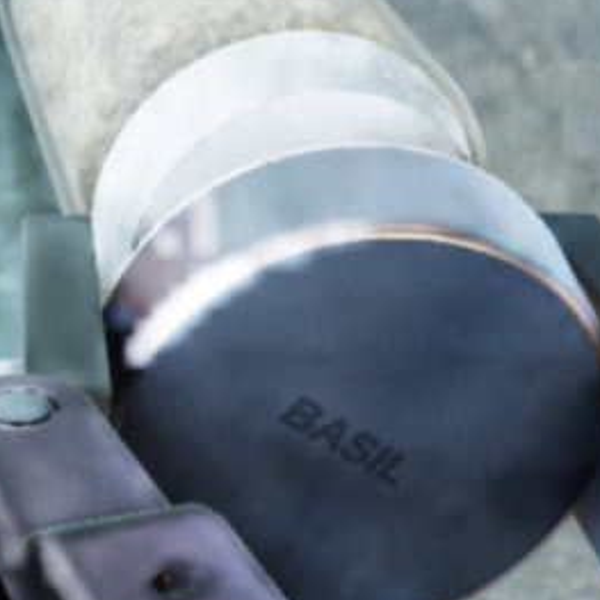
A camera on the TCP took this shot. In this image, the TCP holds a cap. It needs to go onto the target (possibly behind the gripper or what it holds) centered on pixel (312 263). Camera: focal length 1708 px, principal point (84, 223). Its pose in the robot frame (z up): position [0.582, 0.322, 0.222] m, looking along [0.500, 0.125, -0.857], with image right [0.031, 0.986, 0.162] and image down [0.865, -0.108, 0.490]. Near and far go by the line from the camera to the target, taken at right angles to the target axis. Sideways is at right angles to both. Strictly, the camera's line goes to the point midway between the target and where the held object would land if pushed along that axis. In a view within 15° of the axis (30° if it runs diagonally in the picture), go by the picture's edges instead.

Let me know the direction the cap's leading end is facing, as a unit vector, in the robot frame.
[-0.02, 0.07, -1.00]

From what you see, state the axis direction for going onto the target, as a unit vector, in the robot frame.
[0.00, 0.00, -1.00]

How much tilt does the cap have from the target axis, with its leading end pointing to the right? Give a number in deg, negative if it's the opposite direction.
4.3

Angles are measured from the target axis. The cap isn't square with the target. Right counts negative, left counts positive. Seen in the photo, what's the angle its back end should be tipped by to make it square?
-4.3°

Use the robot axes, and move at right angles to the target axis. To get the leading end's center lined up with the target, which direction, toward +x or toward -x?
-x

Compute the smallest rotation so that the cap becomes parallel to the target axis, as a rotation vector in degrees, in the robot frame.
[-4, -1, 0]
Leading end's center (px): (332, 352)
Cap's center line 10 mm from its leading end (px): (357, 419)
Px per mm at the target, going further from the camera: 8.3
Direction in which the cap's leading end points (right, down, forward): [-0.09, -0.51, 0.85]
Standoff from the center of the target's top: 15 mm
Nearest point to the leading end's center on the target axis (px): (356, 344)
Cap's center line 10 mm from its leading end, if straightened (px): (365, 416)
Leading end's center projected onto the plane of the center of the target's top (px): (290, 270)
